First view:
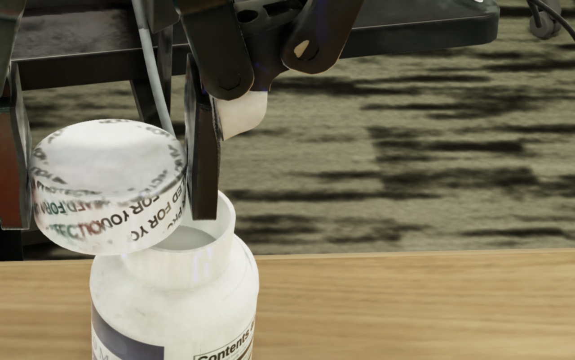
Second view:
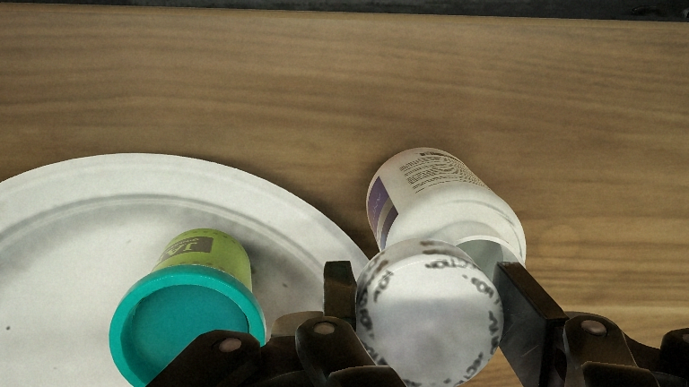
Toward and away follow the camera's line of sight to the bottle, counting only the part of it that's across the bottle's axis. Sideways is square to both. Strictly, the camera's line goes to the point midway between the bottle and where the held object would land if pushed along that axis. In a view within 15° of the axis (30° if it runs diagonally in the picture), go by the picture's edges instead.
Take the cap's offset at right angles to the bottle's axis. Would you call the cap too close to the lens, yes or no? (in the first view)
Yes
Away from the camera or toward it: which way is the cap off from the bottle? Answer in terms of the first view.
toward
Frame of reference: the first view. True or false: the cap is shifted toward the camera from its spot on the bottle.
True
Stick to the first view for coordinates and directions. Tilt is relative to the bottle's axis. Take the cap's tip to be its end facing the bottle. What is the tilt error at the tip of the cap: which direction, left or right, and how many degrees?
Right, 2°
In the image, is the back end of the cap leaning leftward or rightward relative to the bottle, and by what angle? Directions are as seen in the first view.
Leftward, 2°
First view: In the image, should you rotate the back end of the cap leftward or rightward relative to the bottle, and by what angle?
Rightward, 2°
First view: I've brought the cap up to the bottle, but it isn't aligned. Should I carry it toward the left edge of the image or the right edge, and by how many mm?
The right edge, 17.3 mm
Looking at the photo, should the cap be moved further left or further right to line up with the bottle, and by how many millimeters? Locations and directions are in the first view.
Further right, 17.3 mm
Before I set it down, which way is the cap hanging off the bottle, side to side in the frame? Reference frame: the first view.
Left
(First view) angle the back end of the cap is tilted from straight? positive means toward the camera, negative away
-5°
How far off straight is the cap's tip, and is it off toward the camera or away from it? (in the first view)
5°, toward the camera
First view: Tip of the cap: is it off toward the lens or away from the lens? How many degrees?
Toward the lens, 5°
